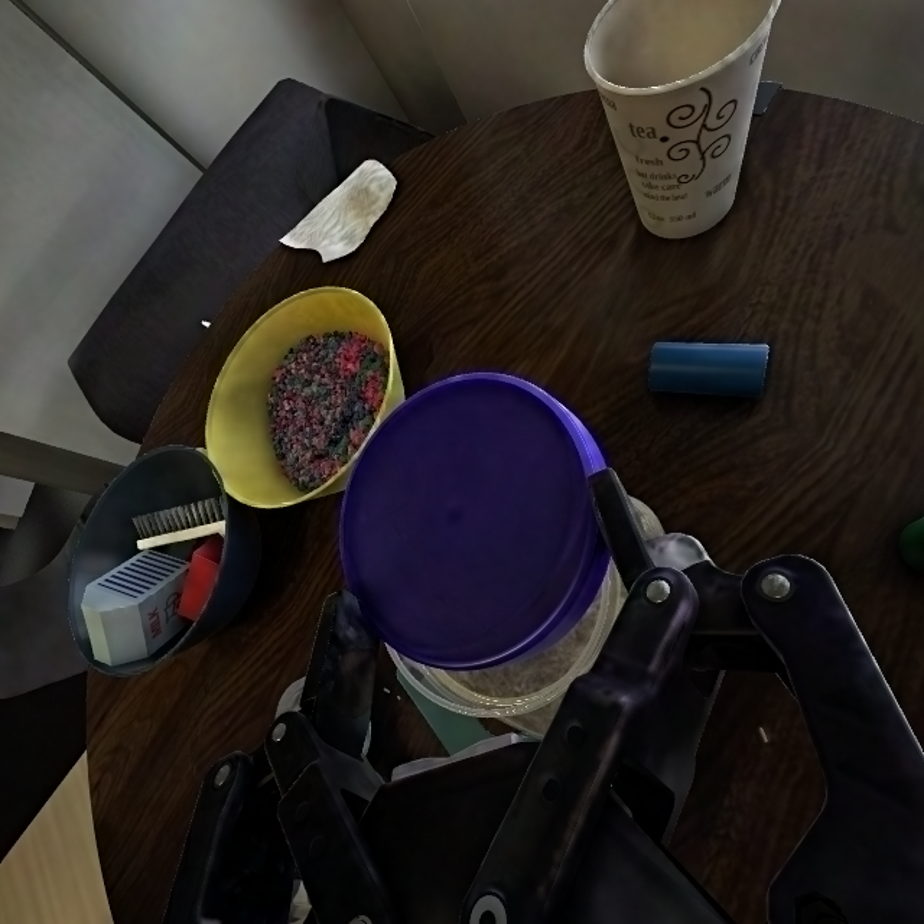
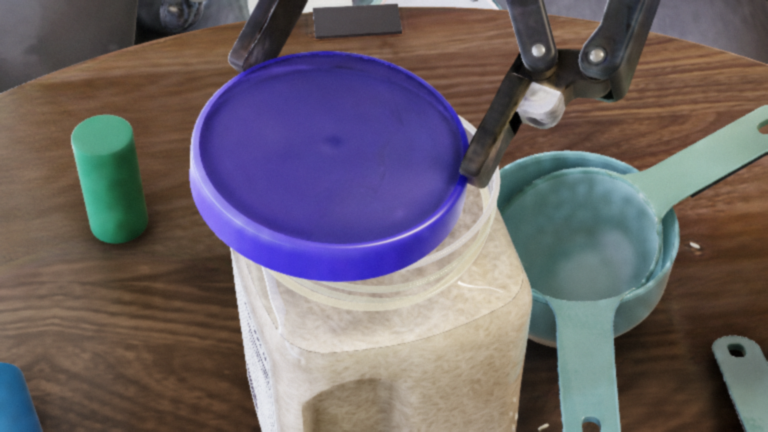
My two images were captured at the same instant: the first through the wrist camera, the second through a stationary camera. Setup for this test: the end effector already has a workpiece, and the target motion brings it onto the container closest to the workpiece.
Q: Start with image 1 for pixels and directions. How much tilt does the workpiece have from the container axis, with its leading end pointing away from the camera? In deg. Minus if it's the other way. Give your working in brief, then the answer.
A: Leading end at (475, 518)
10 mm back along its center line: (460, 513)
If it were straight, that would be at (463, 511)
The difference has a component of 1.8 px away from the camera
At about 2.76 px/mm, that's 1.8 / 2.76 = 0.7 mm
Its back end leans asin(0.7 / 10) = 4° that way, so its leading end points towards the camera
=> -4
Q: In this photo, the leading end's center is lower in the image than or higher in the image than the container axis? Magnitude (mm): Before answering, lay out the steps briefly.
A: Leading end at (475, 518), container at (479, 575)
Gap along the axis ≈ 10.0 mm
Pushed straight on, it lands at (486, 523)
Its miss has a component of 51.1 px up in the image
Scale that way ≈ 2.88 px/mm
Offset = 51.1 / 2.88 = 17.7 mm
=> Higher, 17.7 mm
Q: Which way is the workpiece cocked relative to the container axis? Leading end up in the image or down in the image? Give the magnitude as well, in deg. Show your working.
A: Leading end at (475, 518)
10 mm back along its center line: (460, 513)
If it were straight, that would be at (463, 511)
The difference has a component of 2.1 px down in the image
At about 3.12 px/mm, that's 2.1 / 3.12 = 0.7 mm
Its back end leans asin(0.7 / 10) = 4° that way, so its leading end points up in the image
=> Up, 4 degrees
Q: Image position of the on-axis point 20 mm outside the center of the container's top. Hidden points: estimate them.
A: (454, 569)
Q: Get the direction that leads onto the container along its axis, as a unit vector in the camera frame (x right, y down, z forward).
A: [0.42, 0.29, 0.86]
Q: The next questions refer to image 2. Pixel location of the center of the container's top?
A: (374, 175)
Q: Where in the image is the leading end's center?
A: (329, 174)
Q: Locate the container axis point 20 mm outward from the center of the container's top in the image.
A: (374, 133)
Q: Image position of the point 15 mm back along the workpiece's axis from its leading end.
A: (331, 144)
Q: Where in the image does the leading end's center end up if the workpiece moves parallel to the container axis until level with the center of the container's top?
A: (330, 194)
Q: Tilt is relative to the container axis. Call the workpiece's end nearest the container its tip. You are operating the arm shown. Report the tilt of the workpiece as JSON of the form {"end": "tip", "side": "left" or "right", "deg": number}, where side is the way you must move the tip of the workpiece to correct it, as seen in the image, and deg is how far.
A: {"end": "tip", "side": "right", "deg": 5}
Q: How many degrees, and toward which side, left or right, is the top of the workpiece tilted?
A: 5 degrees, right
